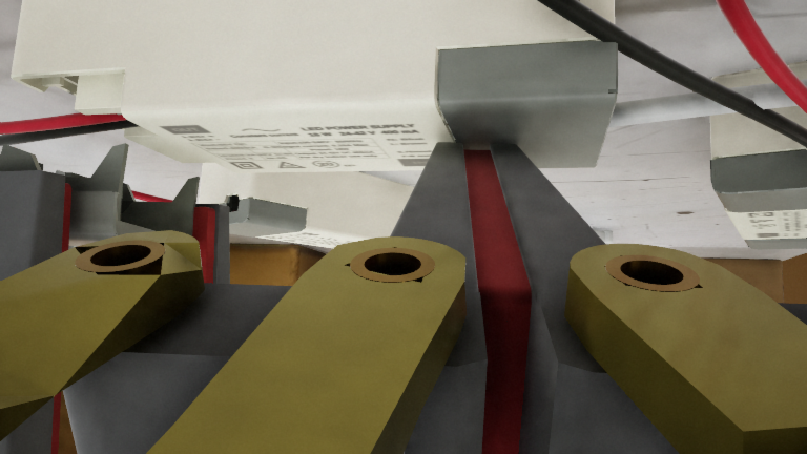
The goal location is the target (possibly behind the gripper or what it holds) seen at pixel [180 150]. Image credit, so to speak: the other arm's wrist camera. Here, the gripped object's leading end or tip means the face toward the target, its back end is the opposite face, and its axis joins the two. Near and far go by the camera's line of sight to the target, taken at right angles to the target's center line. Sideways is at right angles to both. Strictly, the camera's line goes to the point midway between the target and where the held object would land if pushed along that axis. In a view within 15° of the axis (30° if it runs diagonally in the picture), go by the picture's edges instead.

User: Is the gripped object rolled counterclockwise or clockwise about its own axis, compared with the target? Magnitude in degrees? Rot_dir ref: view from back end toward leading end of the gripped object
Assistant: clockwise, 12°
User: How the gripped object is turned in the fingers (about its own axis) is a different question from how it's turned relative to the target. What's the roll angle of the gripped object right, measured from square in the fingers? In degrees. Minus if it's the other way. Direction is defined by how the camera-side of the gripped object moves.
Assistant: 13
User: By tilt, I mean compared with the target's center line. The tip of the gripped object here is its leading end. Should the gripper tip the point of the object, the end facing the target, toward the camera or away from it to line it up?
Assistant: Away from it
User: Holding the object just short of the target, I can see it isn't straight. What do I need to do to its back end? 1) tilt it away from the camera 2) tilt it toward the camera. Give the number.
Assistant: 2
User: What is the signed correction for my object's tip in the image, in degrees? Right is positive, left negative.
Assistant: 2°
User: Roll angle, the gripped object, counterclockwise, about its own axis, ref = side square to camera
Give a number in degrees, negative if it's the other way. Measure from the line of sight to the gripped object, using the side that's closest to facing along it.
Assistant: 28
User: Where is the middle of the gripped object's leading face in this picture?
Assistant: (115, 161)
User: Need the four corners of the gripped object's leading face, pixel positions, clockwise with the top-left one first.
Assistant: (2, 140), (125, 143), (199, 177), (108, 174)
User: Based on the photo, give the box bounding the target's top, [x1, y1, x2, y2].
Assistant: [120, 135, 232, 163]
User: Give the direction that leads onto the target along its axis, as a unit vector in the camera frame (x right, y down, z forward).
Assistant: [0.05, -0.99, 0.15]
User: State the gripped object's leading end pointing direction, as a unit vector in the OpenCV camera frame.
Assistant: [0.03, -1.00, 0.08]
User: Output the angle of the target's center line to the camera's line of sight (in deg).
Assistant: 76°
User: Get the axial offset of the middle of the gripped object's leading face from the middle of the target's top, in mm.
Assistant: 4 mm
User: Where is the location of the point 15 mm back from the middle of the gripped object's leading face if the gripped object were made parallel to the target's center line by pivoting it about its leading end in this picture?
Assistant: (106, 233)
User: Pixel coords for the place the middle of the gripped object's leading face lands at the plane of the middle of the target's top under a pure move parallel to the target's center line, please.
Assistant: (117, 144)
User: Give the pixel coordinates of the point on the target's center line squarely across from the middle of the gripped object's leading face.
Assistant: (178, 167)
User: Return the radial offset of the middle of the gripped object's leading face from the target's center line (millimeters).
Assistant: 12 mm
